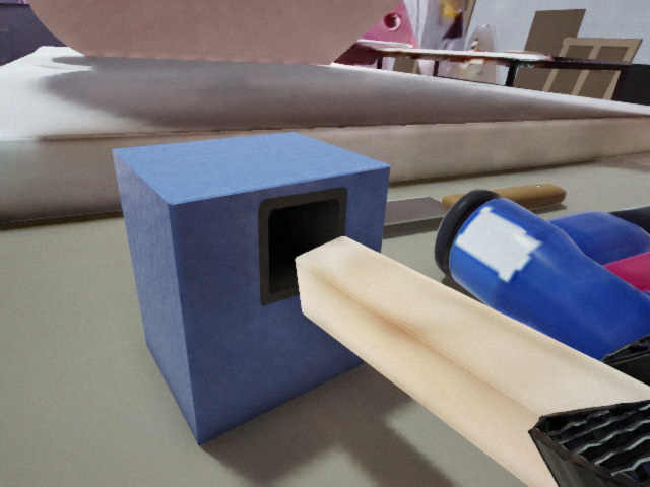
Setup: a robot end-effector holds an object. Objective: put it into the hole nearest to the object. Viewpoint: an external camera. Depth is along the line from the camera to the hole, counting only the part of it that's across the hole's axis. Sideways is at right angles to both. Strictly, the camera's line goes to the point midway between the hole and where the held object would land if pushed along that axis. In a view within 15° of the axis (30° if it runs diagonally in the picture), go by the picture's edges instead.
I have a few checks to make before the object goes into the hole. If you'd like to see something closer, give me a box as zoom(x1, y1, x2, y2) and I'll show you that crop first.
zoom(200, 87, 600, 487)
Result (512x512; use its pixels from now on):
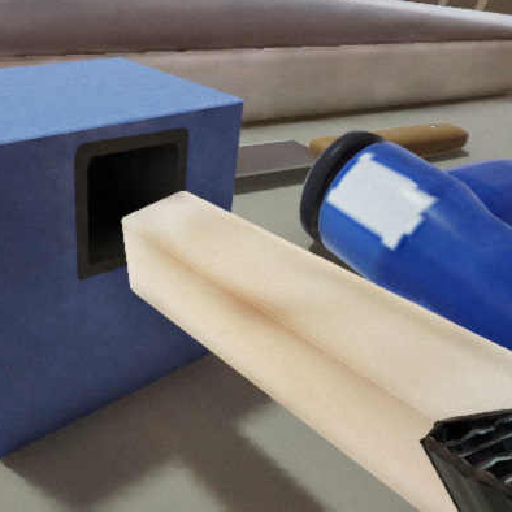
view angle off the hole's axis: 42.0°
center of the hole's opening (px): (134, 202)
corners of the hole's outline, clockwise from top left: (86, 158), (178, 139), (172, 239), (88, 267)
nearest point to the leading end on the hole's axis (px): (150, 213)
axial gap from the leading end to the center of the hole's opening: 6.3 mm
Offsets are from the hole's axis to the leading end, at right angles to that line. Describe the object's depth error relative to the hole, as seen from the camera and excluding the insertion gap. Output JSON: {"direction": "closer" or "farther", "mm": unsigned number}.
{"direction": "farther", "mm": 5.7}
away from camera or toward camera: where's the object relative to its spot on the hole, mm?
away from camera, 5.7 mm
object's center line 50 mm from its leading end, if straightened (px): (343, 375)
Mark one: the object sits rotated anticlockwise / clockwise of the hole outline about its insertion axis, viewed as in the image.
anticlockwise
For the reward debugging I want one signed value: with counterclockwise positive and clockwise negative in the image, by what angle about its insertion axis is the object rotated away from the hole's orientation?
8.7°
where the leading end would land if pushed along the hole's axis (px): (140, 226)
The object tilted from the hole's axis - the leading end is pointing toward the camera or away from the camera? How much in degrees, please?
toward, 2.6°
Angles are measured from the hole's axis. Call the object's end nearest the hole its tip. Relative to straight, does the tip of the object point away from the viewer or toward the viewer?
toward
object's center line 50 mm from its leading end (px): (354, 369)
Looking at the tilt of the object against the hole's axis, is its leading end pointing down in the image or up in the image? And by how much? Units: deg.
down, 2.0°
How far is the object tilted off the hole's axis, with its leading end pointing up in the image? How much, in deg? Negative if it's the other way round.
-2.0
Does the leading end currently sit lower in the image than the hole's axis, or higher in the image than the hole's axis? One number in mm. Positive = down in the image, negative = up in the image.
3.6
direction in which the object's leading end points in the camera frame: [-0.63, -0.37, 0.68]
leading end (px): (155, 238)
